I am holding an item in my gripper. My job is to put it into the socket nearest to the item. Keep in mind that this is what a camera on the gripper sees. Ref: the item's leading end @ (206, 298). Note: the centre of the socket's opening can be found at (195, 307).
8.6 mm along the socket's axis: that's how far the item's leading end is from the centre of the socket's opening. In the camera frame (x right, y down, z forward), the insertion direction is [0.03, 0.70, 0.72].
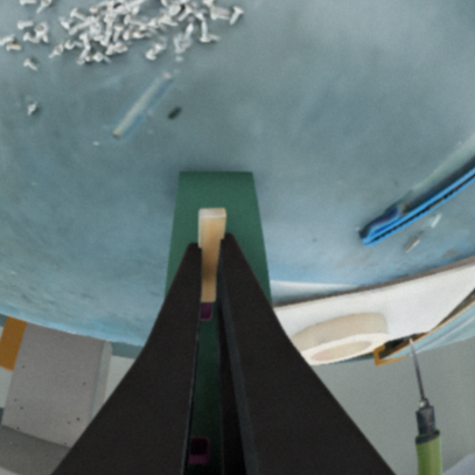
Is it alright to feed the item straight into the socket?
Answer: Not yet. Turn the item 5° clockwise, as seen from its rear end. Move the item 4.2 mm left. Then guide it straight in.
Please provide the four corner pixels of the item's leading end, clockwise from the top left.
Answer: (198, 295), (215, 294), (215, 302), (198, 303)
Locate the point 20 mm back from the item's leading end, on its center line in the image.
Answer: (208, 269)
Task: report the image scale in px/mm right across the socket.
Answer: 2.8
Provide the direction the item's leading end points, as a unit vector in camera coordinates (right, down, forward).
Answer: [0.00, 0.67, 0.74]
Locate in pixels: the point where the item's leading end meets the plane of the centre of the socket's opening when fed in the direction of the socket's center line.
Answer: (206, 308)
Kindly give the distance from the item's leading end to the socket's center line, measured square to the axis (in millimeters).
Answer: 4.2
